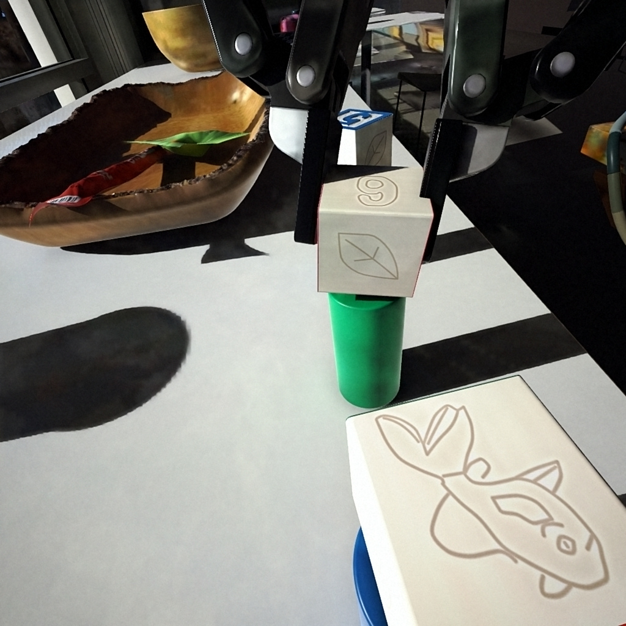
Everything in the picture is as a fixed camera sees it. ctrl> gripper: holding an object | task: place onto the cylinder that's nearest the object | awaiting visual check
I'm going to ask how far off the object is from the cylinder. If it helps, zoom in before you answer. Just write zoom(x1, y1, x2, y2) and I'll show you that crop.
zoom(220, 150, 450, 380)
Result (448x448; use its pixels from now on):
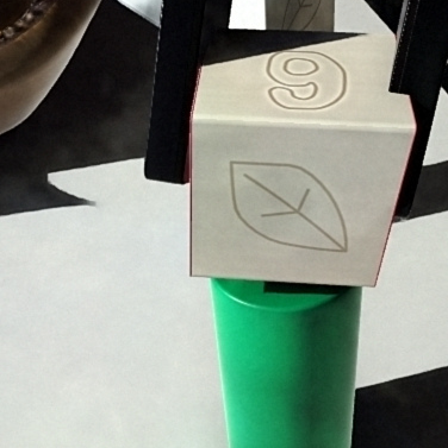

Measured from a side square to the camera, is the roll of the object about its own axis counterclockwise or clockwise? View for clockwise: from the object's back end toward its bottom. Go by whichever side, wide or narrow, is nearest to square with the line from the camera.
counterclockwise

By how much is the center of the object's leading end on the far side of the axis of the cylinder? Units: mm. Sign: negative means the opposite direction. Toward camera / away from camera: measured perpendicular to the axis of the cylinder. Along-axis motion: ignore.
+0.2

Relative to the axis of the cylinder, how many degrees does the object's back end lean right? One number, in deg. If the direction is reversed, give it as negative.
+6

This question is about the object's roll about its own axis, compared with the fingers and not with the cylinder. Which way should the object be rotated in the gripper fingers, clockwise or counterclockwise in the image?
Clockwise

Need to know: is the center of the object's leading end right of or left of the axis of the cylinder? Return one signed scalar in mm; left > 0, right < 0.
+0.5

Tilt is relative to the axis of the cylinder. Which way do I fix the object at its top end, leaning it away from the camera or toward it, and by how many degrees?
Away from the camera, 4°

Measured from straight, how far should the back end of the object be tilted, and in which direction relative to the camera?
4°, away from the camera
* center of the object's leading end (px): (282, 228)
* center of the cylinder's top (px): (285, 256)
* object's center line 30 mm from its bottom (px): (301, 70)
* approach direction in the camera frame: [0.11, 0.74, 0.66]
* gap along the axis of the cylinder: 6.2 mm
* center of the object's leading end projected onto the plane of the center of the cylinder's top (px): (282, 256)
